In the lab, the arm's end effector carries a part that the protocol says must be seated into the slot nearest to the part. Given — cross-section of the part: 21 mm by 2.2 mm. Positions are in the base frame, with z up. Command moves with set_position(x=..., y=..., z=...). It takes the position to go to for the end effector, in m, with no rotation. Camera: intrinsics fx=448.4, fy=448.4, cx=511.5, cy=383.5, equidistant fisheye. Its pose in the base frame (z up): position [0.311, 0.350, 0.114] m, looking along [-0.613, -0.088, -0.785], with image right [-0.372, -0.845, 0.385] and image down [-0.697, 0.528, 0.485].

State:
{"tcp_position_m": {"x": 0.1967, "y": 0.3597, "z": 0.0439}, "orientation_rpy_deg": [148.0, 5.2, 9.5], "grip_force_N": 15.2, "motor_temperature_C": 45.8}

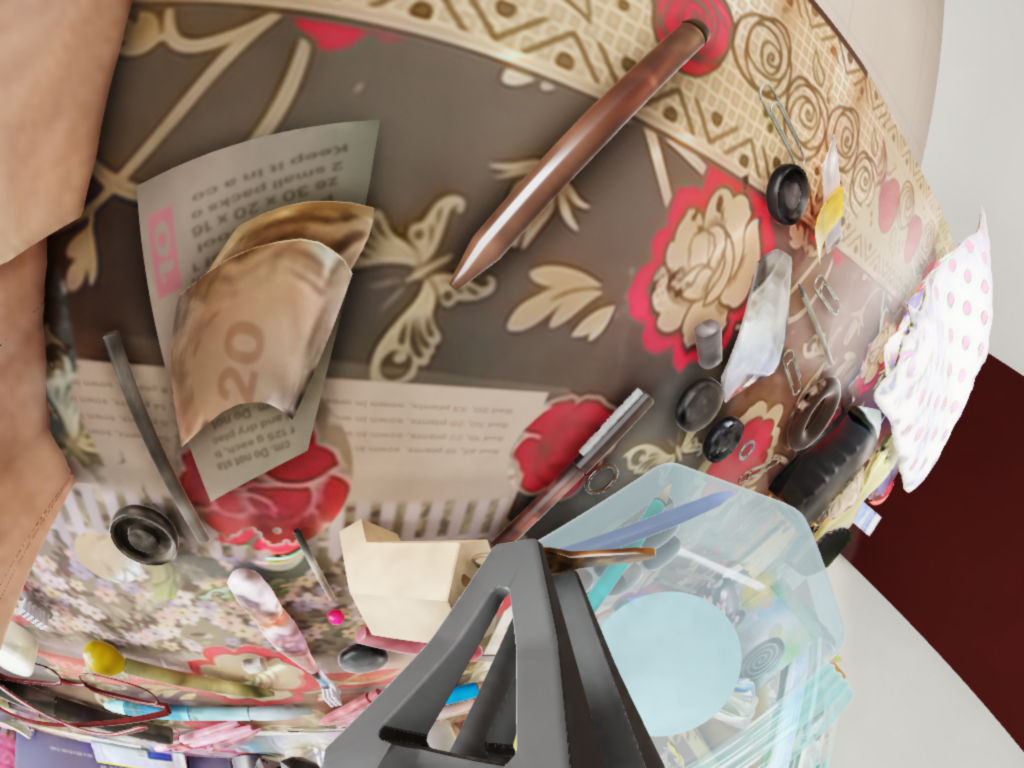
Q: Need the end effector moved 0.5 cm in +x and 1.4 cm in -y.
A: set_position(x=0.2017, y=0.3457, z=0.0439)
